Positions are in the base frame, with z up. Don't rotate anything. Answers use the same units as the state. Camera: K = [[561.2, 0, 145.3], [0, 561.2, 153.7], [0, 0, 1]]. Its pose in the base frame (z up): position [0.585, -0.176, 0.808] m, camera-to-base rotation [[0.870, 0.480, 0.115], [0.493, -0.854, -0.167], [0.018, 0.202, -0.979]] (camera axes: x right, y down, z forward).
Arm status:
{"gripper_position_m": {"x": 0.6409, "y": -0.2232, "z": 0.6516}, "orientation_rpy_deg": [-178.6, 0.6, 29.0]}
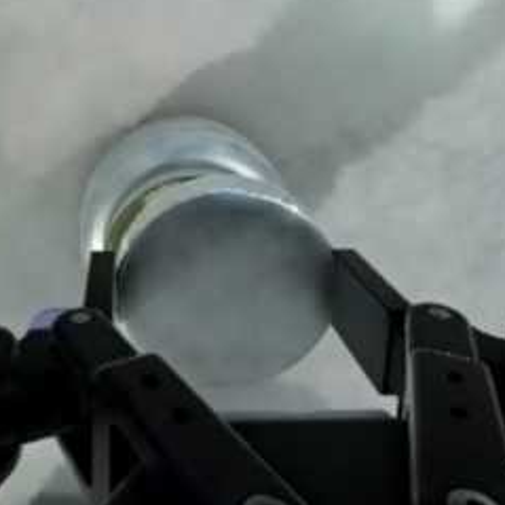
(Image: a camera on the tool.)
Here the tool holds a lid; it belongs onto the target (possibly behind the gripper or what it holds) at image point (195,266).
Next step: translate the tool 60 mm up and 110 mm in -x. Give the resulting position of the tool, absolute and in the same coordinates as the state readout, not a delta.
{"x": 0.5309, "y": -0.2232, "z": 0.7116}
